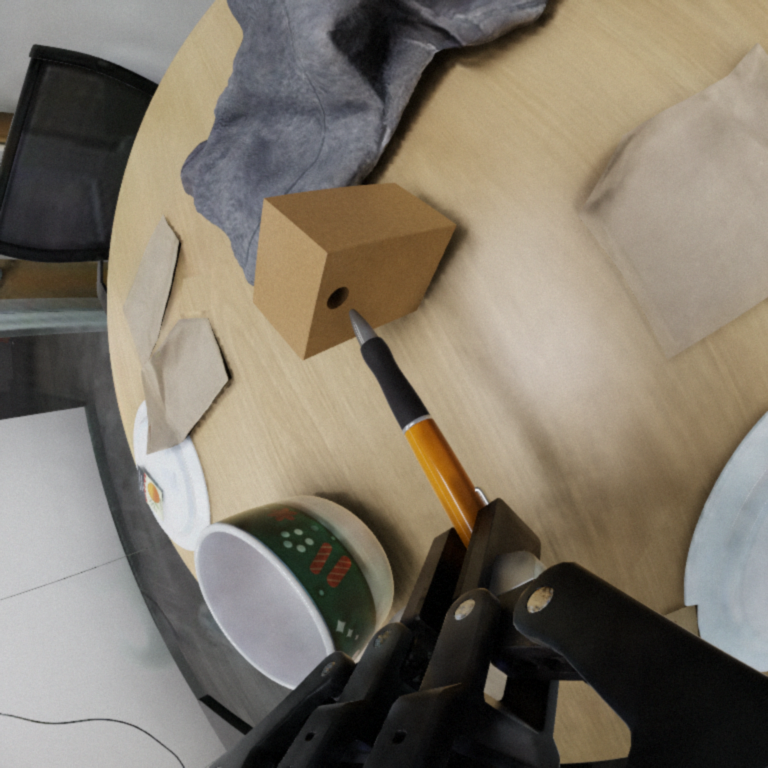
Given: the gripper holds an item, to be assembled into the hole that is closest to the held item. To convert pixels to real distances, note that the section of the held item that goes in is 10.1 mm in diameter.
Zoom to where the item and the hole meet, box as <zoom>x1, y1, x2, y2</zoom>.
<zoom>290, 240, 450, 400</zoom>
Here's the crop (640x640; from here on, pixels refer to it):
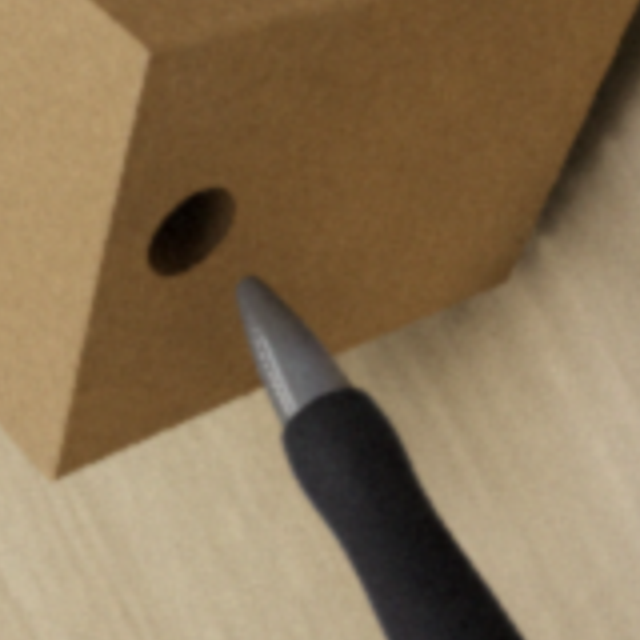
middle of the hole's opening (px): [192, 232]
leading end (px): [246, 283]
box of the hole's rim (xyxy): [147, 187, 235, 276]
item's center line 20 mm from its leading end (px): [336, 439]
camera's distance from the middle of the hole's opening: 15.6 cm
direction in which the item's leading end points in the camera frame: [-0.45, -0.80, 0.40]
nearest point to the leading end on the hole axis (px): [244, 283]
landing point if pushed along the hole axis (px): [193, 232]
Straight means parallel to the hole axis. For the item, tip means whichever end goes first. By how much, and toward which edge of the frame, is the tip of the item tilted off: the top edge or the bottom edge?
13° toward the top edge
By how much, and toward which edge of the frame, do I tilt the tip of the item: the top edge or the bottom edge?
13° toward the bottom edge
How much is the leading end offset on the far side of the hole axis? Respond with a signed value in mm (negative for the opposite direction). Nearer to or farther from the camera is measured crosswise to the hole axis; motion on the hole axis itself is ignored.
0
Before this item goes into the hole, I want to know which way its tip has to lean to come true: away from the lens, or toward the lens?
Toward the lens
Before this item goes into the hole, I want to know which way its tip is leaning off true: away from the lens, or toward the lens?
Away from the lens
